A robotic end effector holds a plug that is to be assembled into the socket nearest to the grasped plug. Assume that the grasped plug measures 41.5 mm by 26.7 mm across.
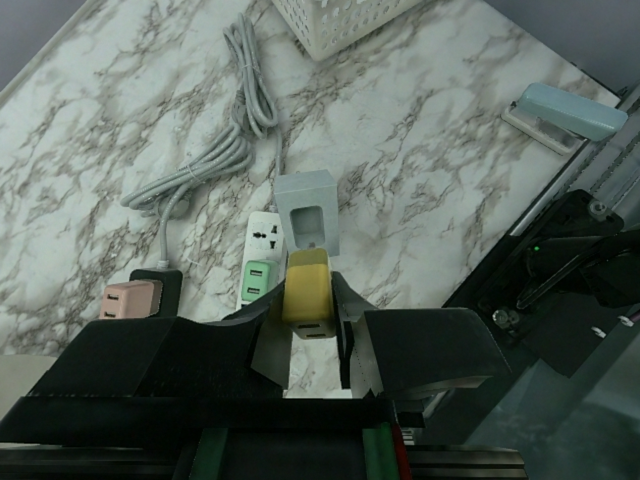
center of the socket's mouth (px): (308, 228)
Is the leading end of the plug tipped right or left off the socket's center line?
right
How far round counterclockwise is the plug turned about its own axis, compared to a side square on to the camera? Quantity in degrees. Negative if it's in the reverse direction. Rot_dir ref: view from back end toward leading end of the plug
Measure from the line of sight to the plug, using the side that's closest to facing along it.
13.0
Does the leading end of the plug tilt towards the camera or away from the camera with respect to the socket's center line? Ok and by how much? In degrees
12.5 degrees towards
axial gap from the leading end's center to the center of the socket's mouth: 36 mm
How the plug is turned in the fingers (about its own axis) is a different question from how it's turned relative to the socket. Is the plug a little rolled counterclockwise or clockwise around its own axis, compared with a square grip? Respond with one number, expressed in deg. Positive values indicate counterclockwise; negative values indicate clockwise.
6.2
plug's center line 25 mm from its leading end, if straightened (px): (318, 269)
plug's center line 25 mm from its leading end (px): (313, 275)
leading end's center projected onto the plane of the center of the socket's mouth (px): (308, 225)
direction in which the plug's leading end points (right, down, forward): [-0.01, -0.75, 0.66]
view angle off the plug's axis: 51.0 degrees
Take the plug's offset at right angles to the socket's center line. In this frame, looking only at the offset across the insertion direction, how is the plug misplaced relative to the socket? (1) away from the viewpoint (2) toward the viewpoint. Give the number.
2
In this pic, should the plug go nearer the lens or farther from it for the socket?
Farther
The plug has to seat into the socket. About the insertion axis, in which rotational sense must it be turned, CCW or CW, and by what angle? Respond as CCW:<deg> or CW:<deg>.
CW:6.8
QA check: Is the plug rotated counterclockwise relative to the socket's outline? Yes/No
Yes
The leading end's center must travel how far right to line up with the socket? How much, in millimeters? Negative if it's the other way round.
-1
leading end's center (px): (313, 247)
